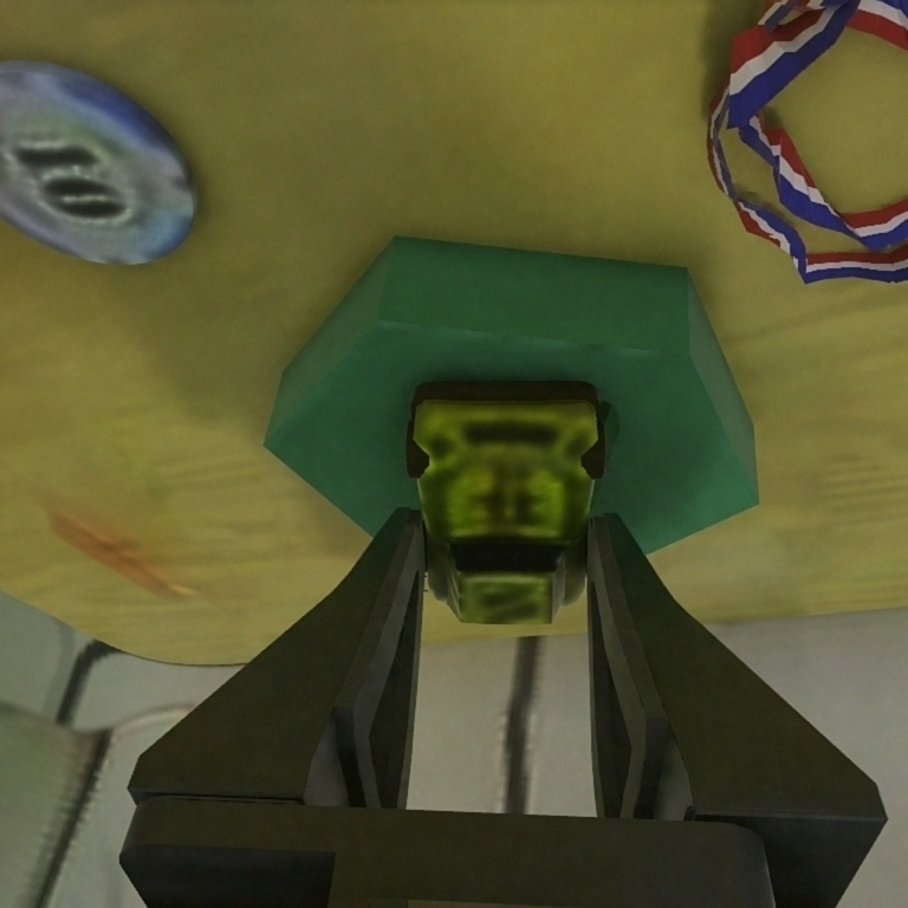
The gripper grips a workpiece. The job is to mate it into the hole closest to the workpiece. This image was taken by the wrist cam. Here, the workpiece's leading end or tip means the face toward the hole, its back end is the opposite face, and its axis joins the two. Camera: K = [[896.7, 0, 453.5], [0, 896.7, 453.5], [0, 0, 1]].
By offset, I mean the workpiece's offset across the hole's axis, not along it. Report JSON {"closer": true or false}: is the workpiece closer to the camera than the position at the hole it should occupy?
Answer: {"closer": true}

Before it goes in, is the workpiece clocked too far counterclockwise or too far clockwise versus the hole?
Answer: counterclockwise

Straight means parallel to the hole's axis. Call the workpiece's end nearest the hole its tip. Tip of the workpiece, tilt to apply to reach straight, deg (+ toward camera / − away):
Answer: 8°

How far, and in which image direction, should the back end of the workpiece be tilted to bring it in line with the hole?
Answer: 4° to the left
